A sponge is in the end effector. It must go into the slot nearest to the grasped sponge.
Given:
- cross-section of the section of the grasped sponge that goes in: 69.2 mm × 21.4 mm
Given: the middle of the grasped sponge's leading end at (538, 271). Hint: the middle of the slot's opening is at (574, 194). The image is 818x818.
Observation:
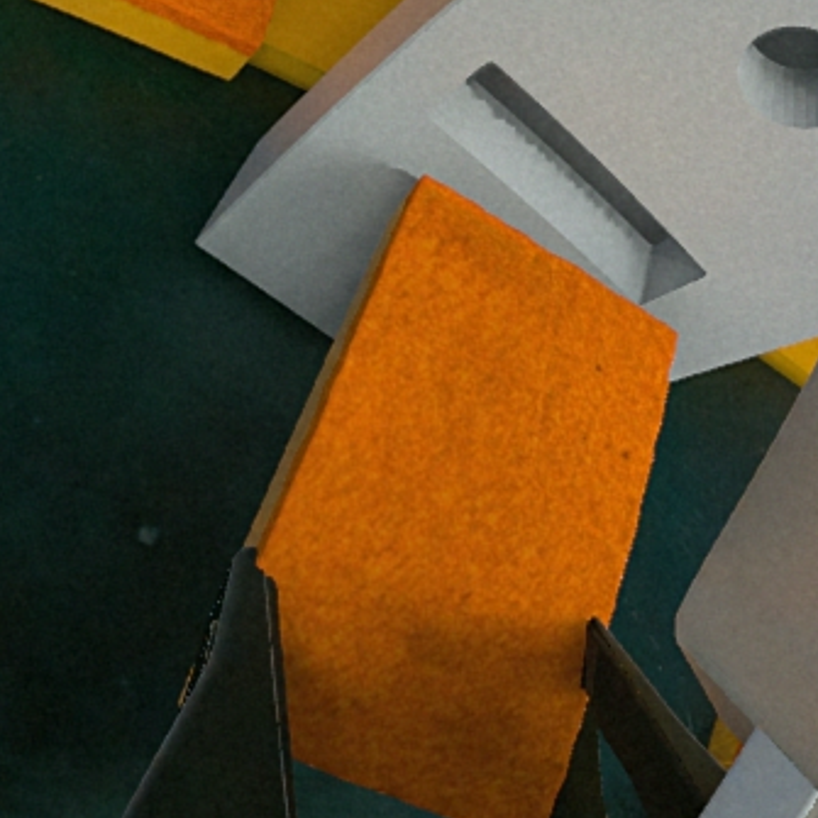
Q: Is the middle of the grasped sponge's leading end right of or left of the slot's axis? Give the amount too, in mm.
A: 2 mm left

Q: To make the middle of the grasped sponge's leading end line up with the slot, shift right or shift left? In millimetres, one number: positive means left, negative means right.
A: -2

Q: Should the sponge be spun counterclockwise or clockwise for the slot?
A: Clockwise

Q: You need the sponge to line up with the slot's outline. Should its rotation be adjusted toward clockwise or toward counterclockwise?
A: It should be adjusted toward clockwise.

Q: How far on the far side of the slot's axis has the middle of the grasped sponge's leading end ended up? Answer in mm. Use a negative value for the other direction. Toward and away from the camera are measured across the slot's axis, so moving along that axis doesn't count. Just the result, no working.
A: +17

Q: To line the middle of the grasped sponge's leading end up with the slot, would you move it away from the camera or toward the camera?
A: Toward

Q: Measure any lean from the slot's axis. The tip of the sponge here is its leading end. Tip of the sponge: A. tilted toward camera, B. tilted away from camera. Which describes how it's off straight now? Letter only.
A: A

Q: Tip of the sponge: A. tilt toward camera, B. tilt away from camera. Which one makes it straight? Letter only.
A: B

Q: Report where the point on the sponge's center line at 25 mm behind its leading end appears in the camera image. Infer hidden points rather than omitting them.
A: (508, 362)

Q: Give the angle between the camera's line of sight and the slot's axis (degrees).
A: 44

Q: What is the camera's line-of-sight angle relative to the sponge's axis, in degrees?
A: 52

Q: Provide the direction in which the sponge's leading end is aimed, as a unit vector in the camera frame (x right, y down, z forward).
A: [0.34, -0.89, 0.32]

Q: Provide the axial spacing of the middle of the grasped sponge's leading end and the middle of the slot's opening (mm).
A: 10

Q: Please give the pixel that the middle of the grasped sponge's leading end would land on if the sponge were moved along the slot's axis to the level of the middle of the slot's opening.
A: (548, 240)
